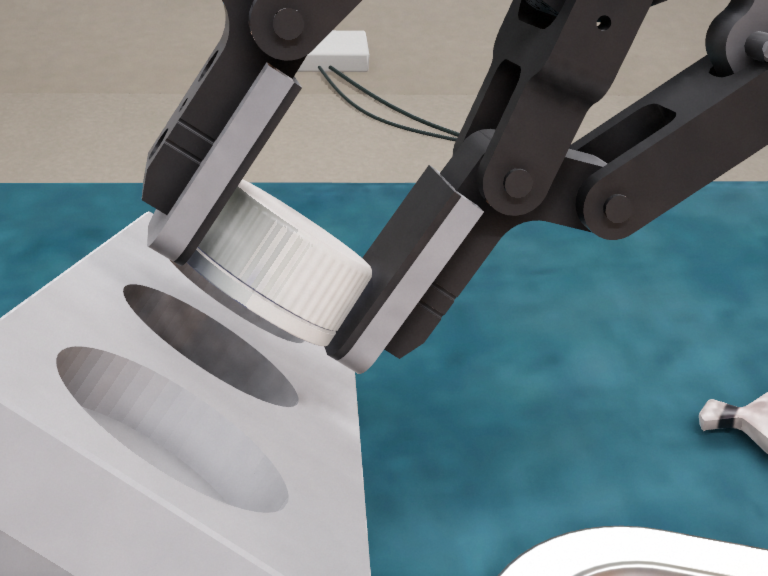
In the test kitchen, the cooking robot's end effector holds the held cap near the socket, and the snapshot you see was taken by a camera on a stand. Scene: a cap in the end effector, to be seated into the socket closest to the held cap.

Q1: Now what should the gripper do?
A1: Shift the cap 0.003 m to the far side. Then guide it straight in.
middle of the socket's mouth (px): (212, 344)
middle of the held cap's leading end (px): (252, 296)
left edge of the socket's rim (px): (125, 285)
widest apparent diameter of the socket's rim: 209 px
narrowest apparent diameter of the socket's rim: 48 px
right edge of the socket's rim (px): (298, 402)
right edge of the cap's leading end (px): (327, 345)
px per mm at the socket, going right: 5.4
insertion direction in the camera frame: [-0.57, 0.81, 0.11]
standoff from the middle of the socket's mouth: 0.012 m
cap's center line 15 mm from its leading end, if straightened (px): (299, 228)
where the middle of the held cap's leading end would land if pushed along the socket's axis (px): (215, 350)
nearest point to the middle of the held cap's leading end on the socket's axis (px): (249, 290)
